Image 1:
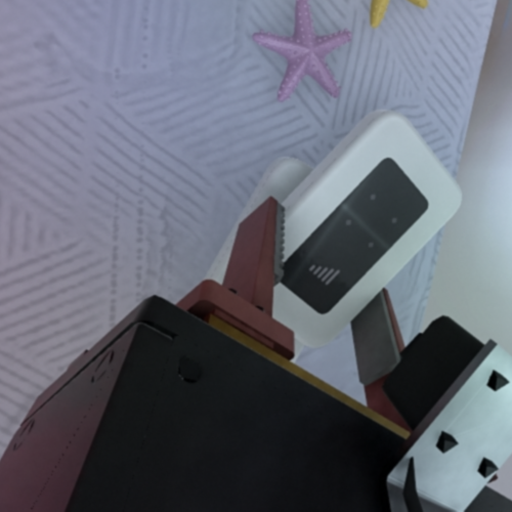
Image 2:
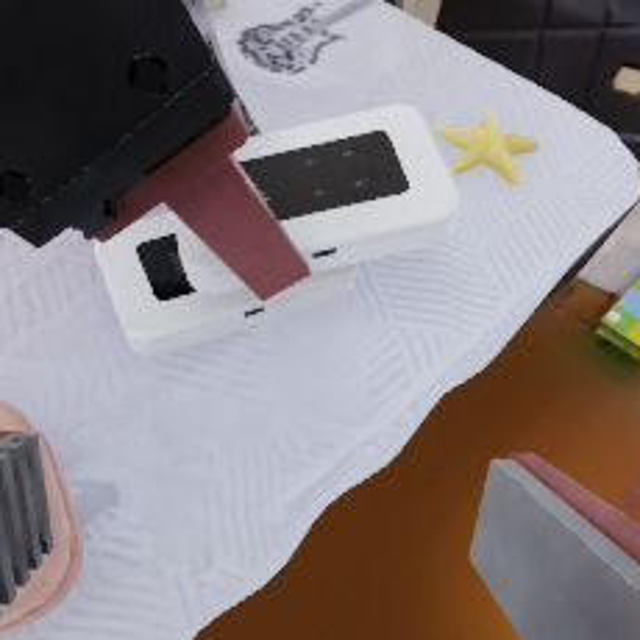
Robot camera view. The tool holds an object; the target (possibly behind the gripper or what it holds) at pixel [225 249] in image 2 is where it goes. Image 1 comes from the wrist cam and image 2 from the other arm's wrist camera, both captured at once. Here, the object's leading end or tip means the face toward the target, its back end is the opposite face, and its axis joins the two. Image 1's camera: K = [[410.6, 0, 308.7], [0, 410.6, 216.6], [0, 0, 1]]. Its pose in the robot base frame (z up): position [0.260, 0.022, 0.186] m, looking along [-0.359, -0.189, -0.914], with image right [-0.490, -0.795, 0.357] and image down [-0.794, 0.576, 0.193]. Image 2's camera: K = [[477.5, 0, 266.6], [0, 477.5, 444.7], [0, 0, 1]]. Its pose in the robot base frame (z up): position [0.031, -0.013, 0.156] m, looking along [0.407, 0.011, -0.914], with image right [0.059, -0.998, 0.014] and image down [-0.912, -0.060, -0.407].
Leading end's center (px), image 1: [341, 227]
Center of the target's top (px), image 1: [286, 273]
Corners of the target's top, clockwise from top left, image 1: [286, 151], [382, 212], [285, 382], [176, 343]
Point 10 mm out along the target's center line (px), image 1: [293, 281]
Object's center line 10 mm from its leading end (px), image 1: [350, 235]
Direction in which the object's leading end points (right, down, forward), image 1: [-0.30, -0.30, 0.91]
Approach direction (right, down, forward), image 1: [-0.36, -0.19, 0.91]
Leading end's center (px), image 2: [306, 212]
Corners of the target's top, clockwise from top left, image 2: [88, 232], [305, 172], [366, 265], [129, 342]
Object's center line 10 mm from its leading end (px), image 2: [305, 189]
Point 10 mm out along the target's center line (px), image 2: [224, 228]
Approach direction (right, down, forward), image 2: [-0.01, 0.41, 0.91]
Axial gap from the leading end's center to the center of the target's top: 12 mm
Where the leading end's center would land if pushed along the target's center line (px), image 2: [303, 239]
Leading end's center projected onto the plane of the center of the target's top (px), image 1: [330, 222]

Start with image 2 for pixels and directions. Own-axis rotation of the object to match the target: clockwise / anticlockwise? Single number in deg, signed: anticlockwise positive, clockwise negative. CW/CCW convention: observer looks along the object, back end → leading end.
12.2

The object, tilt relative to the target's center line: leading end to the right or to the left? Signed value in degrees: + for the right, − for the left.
6.5

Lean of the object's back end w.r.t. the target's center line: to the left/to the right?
Left

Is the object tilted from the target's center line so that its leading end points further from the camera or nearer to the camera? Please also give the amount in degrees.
3.0 degrees further

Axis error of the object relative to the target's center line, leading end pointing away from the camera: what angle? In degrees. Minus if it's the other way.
3.0

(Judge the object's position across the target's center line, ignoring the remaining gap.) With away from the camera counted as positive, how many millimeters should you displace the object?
-6 mm

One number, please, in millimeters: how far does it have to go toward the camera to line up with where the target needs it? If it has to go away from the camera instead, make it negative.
+6 mm

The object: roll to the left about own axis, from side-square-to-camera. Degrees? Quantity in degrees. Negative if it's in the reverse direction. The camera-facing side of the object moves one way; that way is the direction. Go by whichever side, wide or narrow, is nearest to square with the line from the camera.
-11.3

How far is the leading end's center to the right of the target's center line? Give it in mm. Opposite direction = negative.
31
